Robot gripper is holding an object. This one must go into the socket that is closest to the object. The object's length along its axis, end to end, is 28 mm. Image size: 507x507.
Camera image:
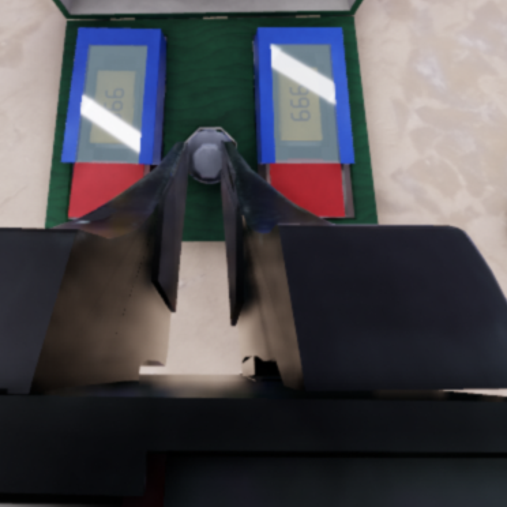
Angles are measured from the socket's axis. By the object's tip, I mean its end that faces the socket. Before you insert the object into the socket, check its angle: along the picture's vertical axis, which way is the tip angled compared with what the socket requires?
Up
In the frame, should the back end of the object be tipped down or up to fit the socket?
up
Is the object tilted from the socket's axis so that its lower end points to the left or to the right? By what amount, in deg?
0.3 deg left
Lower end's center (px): (210, 153)
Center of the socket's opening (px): (210, 154)
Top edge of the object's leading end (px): (210, 129)
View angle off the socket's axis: 3.2 deg
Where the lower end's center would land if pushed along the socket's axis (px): (210, 154)
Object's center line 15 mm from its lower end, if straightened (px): (209, 152)
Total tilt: 10.2 deg
